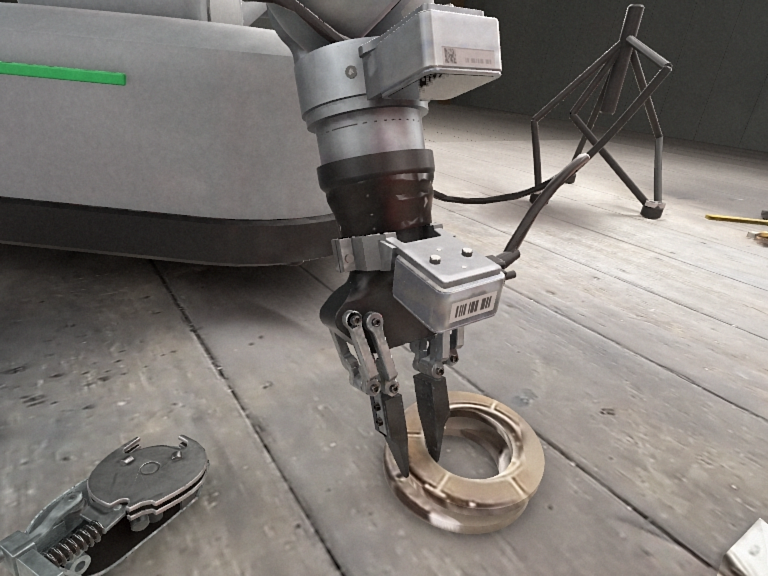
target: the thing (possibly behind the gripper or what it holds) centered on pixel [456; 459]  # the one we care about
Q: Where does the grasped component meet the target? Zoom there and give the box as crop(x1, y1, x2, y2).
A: crop(360, 300, 620, 560)
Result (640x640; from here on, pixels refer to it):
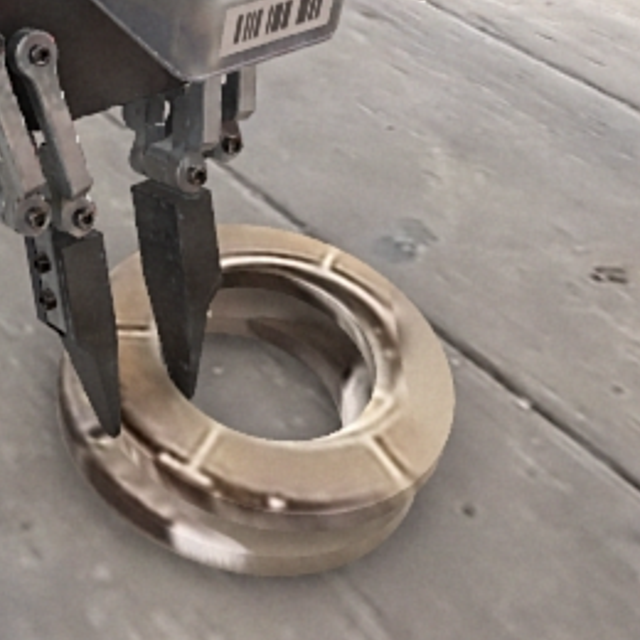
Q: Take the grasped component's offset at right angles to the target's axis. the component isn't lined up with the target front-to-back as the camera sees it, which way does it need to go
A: forward, toward the camera
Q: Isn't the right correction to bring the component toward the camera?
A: Yes
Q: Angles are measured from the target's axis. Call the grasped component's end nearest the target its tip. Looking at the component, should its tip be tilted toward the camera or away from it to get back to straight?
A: toward
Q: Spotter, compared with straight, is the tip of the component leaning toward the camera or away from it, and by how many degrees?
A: Away from the camera, 4°
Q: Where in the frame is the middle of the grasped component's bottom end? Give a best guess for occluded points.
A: (262, 366)
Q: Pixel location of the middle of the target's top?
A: (238, 392)
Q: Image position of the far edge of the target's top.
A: (264, 277)
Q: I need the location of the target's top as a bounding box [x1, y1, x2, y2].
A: [58, 269, 424, 556]
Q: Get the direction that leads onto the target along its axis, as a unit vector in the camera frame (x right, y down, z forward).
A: [-0.08, 0.90, 0.43]
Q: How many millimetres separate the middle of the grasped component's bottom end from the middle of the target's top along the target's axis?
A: 5.5 mm
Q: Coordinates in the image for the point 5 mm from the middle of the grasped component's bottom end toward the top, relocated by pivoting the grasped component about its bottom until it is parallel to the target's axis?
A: (265, 352)
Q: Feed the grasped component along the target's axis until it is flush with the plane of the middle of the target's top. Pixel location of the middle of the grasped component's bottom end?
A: (259, 380)
